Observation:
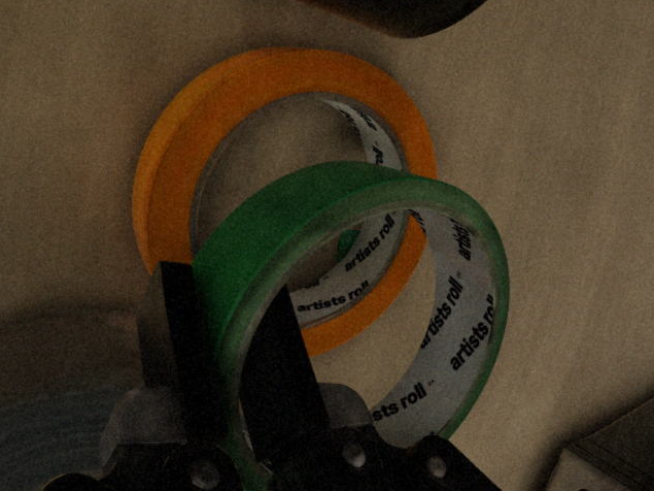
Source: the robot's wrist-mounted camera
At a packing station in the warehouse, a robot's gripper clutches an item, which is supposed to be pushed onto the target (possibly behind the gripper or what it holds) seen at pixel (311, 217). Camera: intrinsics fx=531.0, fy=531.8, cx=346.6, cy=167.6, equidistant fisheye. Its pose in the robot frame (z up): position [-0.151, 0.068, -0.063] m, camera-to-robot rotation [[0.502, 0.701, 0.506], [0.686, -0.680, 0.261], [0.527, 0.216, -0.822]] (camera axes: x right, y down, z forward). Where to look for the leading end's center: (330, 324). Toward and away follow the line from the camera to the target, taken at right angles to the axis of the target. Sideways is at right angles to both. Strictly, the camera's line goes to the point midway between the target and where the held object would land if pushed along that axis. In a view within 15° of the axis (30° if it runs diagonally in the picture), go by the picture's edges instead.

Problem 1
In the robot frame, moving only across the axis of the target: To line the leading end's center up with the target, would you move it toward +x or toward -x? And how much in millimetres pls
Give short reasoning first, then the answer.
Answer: Move toward the bottom of the picture ≈ -21.9 mm, along [0.16, -0.99, 0.00]
Move further from the camera ≈ -4.0 mm, along [0.99, 0.16, 0.00]
x: -21.9 × 0.16 + -4.0 × 0.99 = -7.5 mm
=> 7.5 mm -x
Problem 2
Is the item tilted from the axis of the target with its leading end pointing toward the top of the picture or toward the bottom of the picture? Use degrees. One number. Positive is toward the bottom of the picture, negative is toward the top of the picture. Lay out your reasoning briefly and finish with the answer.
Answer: Leading end at (330, 324)
20 mm back along its center line: (373, 355)
If it were straight, that would be at (371, 359)
The difference has a component of 4.7 px toward the top of the picture
At about 4.01 px/mm, that's 4.7 / 4.01 = 1.2 mm
Its tail end leans asin(1.2 / 20) = 3° that way, so its leading end points toward the bottom of the picture
=> 3
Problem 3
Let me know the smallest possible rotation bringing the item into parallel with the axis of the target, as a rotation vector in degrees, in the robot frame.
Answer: [3, 1, 0]
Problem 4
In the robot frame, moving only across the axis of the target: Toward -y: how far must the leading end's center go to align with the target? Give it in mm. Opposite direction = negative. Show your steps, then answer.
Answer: Move toward the bottom of the picture ≈ -21.9 mm, along [0.16, -0.99, 0.00]
Move further from the camera ≈ -4.0 mm, along [0.99, 0.16, 0.00]
y: -21.9 × -0.99 + -4.0 × 0.16 = 21.0 mm
=> -21.0
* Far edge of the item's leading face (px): (416, 377)
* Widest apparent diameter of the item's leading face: 324 px
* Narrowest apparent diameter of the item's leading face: 250 px
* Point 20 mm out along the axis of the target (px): (343, 238)
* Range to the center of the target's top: 17.2 cm
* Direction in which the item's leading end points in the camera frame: [-0.56, -0.17, 0.81]
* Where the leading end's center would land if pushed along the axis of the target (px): (278, 277)
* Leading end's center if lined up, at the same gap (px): (369, 253)
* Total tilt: 3 deg
